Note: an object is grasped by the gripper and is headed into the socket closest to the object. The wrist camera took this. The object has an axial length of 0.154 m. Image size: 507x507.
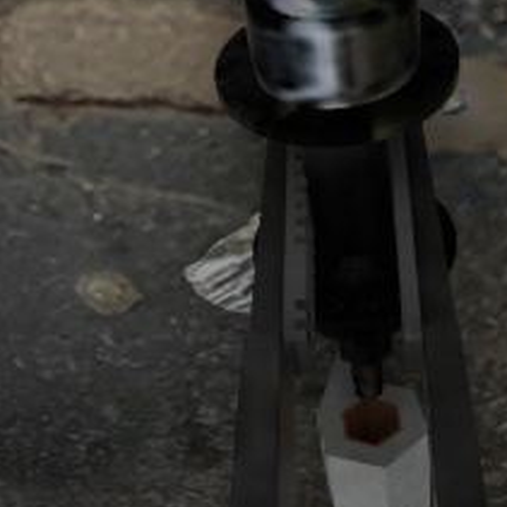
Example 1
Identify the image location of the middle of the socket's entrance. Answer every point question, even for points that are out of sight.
(371, 421)
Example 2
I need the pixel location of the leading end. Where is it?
(368, 390)
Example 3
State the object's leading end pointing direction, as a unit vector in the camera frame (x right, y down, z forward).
[0.08, 0.71, 0.70]
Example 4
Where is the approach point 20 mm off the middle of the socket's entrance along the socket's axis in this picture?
(366, 371)
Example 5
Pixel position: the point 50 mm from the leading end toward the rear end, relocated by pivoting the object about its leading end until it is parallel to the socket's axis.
(355, 242)
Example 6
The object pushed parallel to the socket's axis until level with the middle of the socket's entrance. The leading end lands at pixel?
(370, 406)
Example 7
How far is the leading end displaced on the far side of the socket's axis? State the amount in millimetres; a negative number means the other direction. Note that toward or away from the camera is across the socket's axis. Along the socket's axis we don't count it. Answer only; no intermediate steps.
5.1
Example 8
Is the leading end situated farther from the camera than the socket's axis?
Yes
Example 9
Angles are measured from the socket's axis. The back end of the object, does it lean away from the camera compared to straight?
No
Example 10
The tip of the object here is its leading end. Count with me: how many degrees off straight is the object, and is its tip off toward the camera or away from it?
6 degrees, away from the camera.
